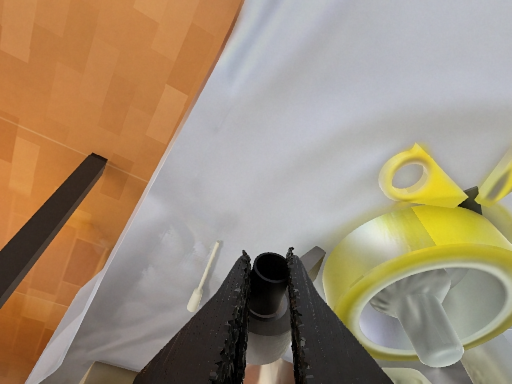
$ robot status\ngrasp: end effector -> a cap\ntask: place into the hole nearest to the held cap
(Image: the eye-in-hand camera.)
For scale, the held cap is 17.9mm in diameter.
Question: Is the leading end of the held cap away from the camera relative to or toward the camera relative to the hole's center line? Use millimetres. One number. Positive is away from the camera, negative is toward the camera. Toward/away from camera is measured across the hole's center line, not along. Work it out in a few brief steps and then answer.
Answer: Leading end at (262, 300), hole at (264, 300)
Gap along the axis ≈ 1.8 mm
Pushed straight in, it lands at (262, 302)
Its miss has a component of 3.0 px toward the camera
Scale that way ≈ 1.66 px/mm
Offset = 3.0 / 1.66 = 1.8 mm
So: -1.8
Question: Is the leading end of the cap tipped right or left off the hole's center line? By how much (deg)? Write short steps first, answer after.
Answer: Leading end at (262, 300)
20 mm back along its center line: (270, 274)
If it were straight, that would be at (269, 273)
The difference has a component of 1.4 px right
At about 2.16 px/mm, that's 1.4 / 2.16 = 0.6 mm
Its back end leans asin(0.6 / 20) = 2° that way, so its leading end points left
So: left, 2°
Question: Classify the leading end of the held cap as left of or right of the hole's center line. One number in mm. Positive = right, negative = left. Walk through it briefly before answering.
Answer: Leading end at (262, 300), hole at (264, 300)
Gap along the axis ≈ 1.8 mm
Pushed straight in, it lands at (262, 302)
Its miss has a component of 1.6 px left
Scale that way ≈ 1.98 px/mm
Offset = 1.6 / 1.98 = 0.8 mm
So: -0.8
